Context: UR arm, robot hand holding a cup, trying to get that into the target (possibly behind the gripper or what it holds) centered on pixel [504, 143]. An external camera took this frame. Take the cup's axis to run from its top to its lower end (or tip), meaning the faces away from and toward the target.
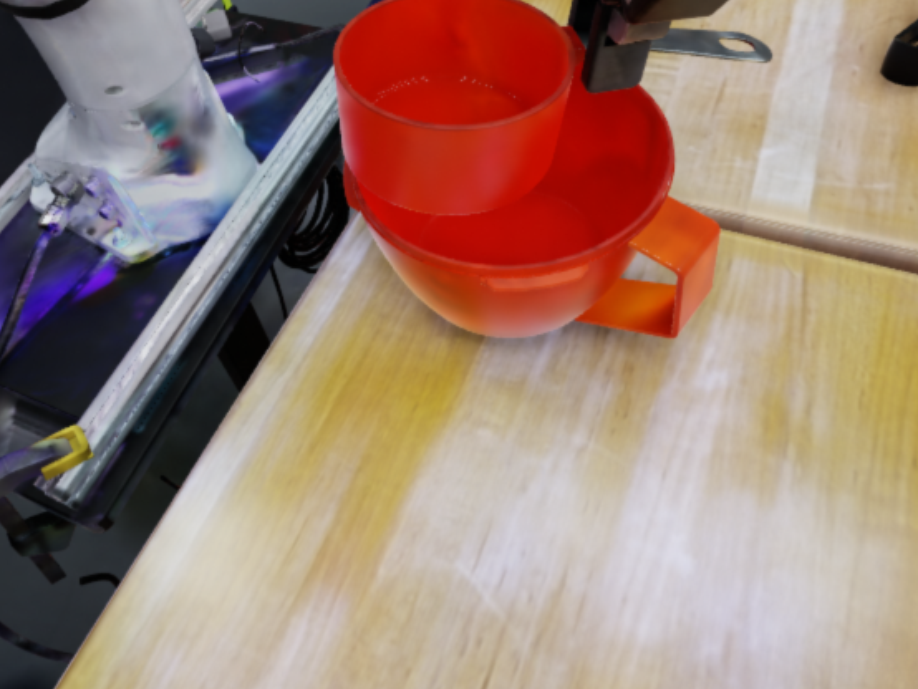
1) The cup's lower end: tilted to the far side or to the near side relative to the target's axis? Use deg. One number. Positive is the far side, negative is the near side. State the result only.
-2
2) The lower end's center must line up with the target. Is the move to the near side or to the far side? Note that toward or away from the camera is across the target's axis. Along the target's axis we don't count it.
far side
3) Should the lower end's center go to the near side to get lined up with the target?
no
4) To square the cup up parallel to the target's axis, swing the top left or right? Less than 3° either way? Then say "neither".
left
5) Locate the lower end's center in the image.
(446, 141)
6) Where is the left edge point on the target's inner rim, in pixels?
(354, 155)
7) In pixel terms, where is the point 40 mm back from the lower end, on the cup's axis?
(451, 60)
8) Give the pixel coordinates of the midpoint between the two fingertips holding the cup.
(599, 67)
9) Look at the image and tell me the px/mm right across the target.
2.3
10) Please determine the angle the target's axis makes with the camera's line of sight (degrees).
46°
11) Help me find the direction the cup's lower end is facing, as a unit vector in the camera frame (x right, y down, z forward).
[0.05, 0.66, 0.75]
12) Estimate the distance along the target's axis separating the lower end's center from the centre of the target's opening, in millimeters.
16.6 mm
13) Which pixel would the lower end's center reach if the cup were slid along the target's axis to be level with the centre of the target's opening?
(449, 169)
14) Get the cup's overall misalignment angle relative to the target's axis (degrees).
7°
